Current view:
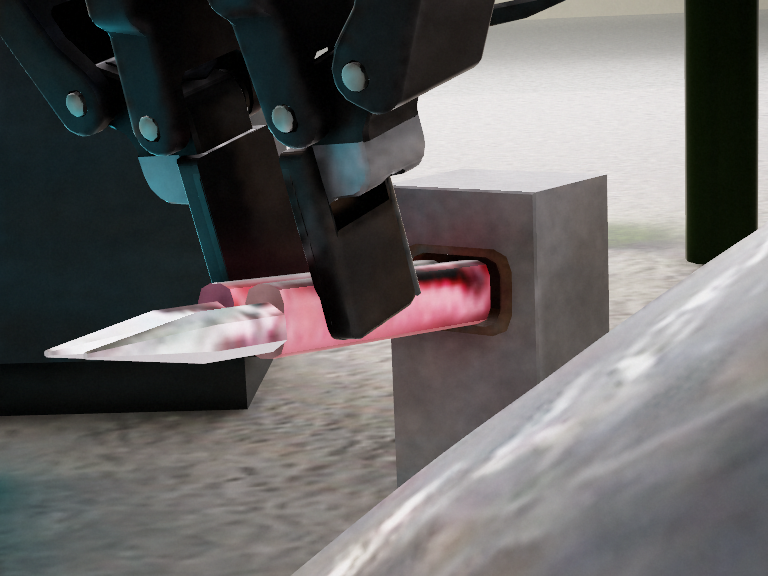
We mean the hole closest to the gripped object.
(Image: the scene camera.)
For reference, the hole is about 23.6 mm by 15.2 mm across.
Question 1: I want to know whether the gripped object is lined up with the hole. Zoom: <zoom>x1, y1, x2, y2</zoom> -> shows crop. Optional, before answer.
<zoom>190, 150, 590, 550</zoom>
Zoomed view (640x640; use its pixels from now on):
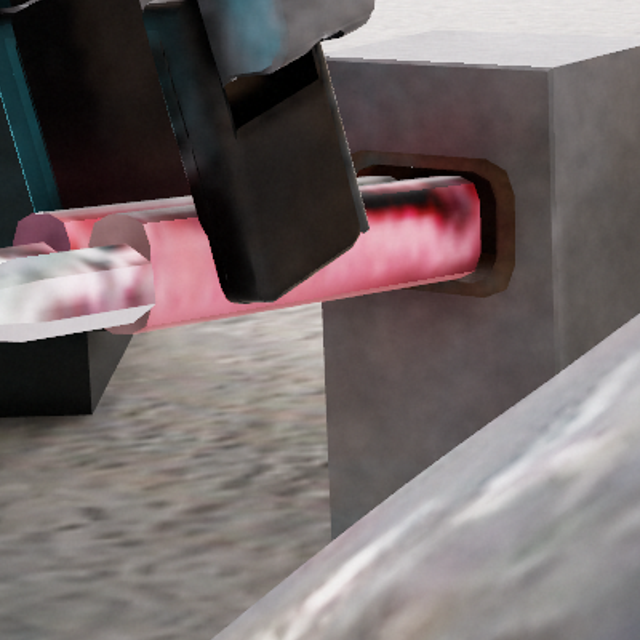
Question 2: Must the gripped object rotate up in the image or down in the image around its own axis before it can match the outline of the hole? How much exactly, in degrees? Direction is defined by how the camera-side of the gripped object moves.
down, 4 degrees
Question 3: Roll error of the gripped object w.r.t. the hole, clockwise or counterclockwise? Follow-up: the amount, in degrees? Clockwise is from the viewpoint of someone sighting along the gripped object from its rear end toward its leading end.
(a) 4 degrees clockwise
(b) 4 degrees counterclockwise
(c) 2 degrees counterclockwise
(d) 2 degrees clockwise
b
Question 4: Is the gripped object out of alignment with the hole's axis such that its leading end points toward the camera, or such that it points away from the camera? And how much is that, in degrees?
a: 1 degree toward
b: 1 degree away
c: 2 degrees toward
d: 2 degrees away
c
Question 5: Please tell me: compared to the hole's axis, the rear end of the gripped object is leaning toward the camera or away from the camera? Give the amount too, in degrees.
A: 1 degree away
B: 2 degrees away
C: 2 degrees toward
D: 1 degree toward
B
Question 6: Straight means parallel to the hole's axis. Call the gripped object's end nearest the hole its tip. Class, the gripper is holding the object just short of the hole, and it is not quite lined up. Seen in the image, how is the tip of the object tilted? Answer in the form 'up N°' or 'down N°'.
down 6°
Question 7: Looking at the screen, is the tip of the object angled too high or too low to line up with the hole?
Too low
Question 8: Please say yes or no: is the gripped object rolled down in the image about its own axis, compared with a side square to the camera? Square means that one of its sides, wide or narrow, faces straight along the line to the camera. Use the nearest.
yes
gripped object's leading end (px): [416, 226]
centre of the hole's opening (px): [423, 223]
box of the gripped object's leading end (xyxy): [354, 175, 482, 277]
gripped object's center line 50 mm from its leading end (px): [161, 263]
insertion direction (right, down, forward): [0.59, -0.18, 0.79]
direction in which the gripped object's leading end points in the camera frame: [0.64, -0.09, 0.76]
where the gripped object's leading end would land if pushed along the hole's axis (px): [424, 223]
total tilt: 6 degrees
